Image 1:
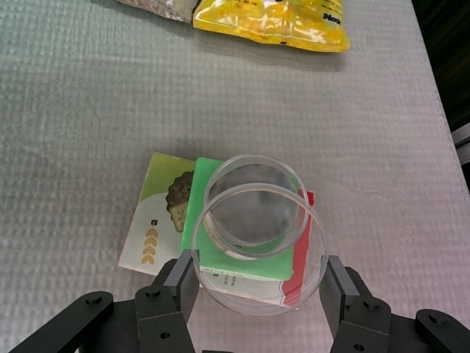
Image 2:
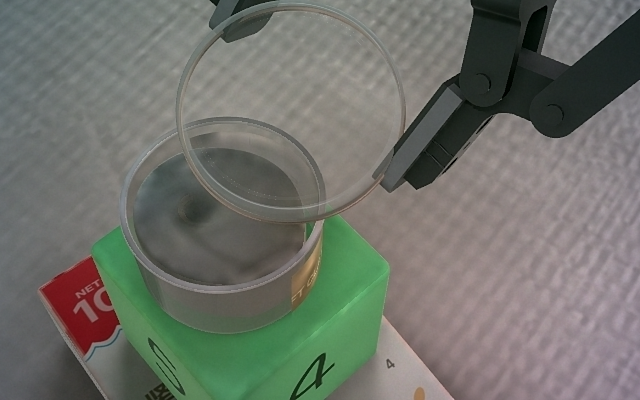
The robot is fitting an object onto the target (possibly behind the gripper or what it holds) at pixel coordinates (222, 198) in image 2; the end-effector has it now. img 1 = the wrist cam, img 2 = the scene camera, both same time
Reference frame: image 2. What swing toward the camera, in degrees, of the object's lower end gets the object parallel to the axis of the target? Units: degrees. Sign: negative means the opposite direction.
+19
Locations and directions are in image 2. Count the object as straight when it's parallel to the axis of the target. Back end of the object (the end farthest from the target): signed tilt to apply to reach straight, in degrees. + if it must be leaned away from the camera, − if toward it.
19°
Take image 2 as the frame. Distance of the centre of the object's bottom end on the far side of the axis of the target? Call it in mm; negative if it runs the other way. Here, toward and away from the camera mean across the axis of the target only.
+14.5
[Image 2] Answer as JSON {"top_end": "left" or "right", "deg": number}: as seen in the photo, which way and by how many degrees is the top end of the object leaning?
{"top_end": "left", "deg": 5}
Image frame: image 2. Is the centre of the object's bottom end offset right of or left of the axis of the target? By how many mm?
Right, 20.9 mm
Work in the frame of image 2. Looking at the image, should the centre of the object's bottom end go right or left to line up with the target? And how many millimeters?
Left, 20.9 mm
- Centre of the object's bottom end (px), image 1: (258, 245)
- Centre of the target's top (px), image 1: (258, 202)
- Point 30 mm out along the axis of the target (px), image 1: (272, 187)
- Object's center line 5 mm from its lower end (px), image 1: (259, 241)
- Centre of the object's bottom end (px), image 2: (291, 112)
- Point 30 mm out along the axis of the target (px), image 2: (213, 136)
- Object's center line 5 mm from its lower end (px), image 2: (289, 107)
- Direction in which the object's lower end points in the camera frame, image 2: [0.04, 0.22, 0.97]
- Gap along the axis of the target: 18.3 mm
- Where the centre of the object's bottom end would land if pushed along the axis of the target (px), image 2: (291, 150)
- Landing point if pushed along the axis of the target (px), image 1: (251, 249)
